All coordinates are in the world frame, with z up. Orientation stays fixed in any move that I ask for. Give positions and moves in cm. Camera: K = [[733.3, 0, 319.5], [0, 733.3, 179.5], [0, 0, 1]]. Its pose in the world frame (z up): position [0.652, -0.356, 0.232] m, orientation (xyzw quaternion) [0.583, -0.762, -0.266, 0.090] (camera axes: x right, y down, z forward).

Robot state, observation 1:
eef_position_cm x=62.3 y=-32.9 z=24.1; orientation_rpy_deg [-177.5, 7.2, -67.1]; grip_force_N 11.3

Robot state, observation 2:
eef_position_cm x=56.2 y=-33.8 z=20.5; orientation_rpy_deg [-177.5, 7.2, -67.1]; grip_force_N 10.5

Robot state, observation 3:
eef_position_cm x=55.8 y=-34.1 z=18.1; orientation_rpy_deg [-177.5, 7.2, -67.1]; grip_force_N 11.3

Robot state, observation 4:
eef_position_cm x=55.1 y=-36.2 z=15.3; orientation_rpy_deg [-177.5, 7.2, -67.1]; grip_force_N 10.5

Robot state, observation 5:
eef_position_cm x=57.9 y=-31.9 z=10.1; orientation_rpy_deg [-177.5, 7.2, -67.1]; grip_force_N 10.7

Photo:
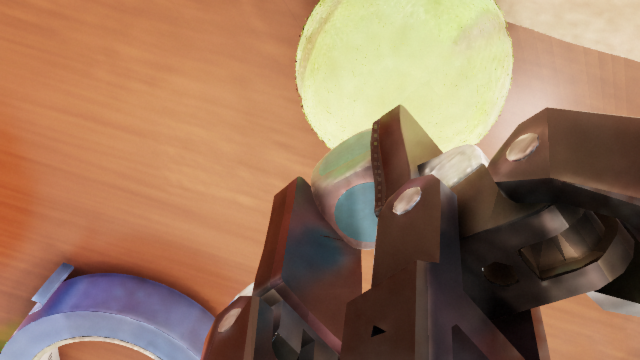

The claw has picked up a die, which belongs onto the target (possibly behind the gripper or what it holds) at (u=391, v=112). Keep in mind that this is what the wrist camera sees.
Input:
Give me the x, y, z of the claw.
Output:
x=57.9 y=-31.9 z=10.1
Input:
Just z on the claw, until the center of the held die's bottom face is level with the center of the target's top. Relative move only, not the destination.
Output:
x=0.0 y=0.0 z=-3.2
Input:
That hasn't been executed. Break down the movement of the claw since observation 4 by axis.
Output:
x=2.8 y=4.3 z=-5.2
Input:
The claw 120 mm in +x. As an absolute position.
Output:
x=69.9 y=-31.9 z=10.1
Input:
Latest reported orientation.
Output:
[-177.5, 7.2, -67.1]
